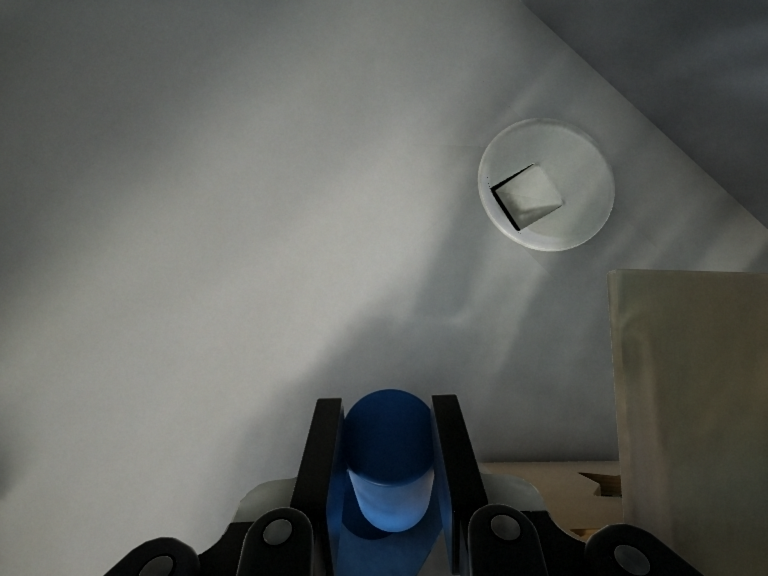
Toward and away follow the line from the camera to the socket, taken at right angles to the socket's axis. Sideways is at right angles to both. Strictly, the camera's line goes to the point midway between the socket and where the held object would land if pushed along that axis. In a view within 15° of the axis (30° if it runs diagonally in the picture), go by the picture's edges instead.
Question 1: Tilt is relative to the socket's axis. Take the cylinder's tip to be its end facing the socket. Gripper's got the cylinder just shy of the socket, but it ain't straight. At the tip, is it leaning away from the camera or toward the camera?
Away
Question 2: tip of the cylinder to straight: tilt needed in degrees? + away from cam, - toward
-4°
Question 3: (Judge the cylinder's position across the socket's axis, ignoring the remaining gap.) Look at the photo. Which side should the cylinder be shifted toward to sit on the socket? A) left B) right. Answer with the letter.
A
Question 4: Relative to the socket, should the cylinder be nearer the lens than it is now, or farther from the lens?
Nearer
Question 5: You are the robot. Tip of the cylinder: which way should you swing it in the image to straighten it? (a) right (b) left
b
